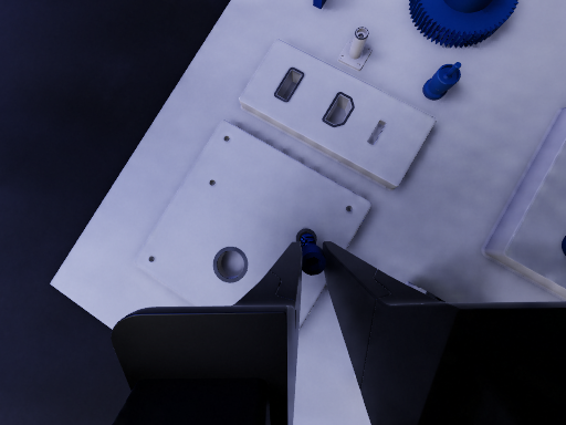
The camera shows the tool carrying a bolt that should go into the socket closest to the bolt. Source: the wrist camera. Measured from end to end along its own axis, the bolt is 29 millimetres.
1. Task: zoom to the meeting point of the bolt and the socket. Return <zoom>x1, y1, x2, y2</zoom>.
<zoom>240, 170, 360, 290</zoom>
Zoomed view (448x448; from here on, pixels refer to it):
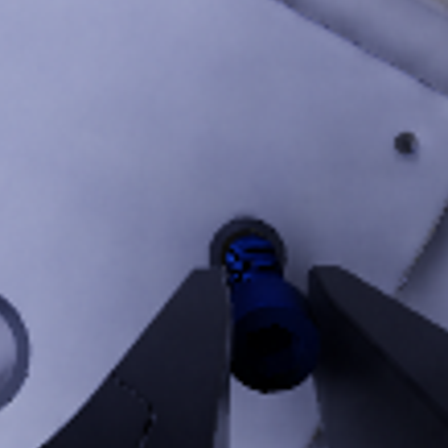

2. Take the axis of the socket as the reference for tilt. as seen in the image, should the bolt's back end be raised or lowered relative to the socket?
it should be raised.

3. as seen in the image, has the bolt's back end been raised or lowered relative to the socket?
it's been lowered.

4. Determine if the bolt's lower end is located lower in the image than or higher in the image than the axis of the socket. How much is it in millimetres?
0 mm

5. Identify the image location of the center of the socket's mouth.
[247, 256]

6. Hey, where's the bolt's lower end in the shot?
[250, 257]

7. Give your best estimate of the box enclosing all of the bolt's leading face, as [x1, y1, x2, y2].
[225, 233, 276, 280]

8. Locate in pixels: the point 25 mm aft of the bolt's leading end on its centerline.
[269, 336]

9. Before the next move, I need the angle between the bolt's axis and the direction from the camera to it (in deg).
24°

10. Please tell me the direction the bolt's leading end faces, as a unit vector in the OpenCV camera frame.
[0.01, -0.29, 0.96]

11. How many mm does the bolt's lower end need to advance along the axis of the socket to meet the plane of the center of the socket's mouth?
Can't tell exactly when looking along the axis: probably 0 to 14 mm. A side view would help.

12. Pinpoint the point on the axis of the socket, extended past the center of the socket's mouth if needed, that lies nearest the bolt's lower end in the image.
[247, 257]

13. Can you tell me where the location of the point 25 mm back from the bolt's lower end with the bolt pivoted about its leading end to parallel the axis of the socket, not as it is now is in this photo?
[259, 264]

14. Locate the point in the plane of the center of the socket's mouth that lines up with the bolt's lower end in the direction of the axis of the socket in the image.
[250, 256]
